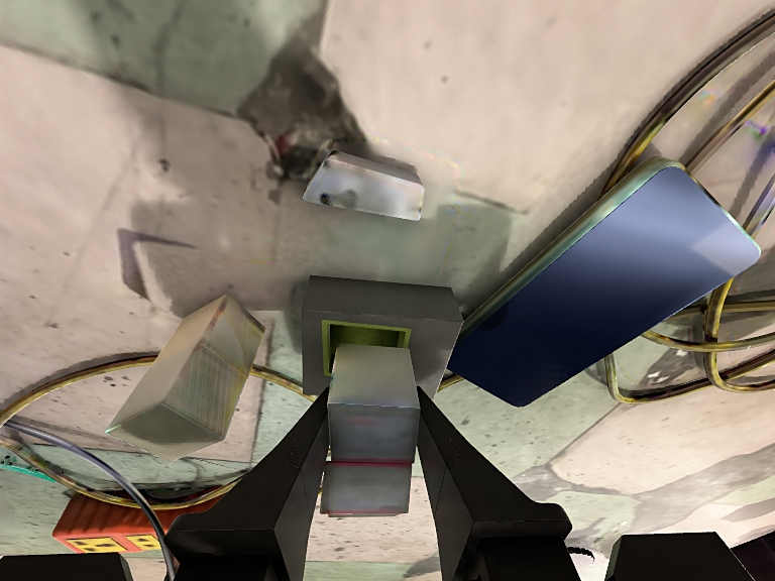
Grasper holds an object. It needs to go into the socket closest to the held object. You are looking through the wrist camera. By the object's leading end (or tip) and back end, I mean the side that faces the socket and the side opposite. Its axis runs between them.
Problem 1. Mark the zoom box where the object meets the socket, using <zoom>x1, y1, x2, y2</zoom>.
<zoom>280, 270, 480, 470</zoom>
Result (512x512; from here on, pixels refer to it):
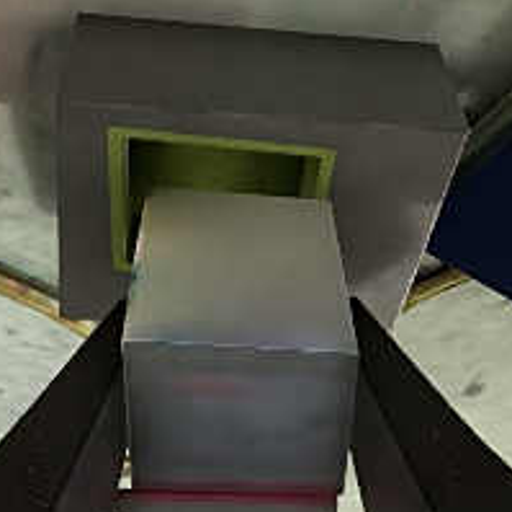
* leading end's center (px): (238, 258)
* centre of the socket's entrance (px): (217, 209)
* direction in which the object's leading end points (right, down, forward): [-0.04, -0.41, 0.91]
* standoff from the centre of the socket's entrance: 0.0114 m
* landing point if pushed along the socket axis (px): (236, 217)
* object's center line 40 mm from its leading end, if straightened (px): (243, 443)
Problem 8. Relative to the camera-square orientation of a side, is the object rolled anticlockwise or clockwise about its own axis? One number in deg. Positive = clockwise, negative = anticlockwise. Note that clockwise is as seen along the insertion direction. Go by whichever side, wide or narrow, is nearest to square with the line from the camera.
3
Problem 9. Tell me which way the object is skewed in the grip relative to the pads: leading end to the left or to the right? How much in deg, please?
0°
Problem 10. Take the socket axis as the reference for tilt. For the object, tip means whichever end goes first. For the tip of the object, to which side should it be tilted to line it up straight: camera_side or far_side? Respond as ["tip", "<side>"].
["tip", "camera_side"]
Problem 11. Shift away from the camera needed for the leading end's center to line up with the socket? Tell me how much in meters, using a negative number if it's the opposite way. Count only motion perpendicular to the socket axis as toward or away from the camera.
-0.0027
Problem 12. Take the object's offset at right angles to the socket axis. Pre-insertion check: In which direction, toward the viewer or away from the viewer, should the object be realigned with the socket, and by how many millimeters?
Toward the viewer, 2.7 mm
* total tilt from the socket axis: 12°
